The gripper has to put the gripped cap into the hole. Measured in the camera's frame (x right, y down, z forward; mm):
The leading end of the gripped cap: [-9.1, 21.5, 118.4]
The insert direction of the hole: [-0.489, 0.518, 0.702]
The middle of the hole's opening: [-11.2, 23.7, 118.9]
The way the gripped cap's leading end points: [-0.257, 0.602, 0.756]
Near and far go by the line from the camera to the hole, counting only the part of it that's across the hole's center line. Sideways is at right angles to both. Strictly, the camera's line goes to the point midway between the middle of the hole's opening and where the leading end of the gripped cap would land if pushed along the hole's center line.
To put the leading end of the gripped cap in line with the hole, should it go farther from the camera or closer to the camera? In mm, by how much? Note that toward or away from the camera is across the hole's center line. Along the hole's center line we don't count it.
Closer, 2 mm
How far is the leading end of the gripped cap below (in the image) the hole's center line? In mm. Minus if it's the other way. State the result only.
0
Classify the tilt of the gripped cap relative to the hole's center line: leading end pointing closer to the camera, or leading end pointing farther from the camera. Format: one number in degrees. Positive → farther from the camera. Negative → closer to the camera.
7.8
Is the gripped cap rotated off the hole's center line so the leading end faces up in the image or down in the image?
Down
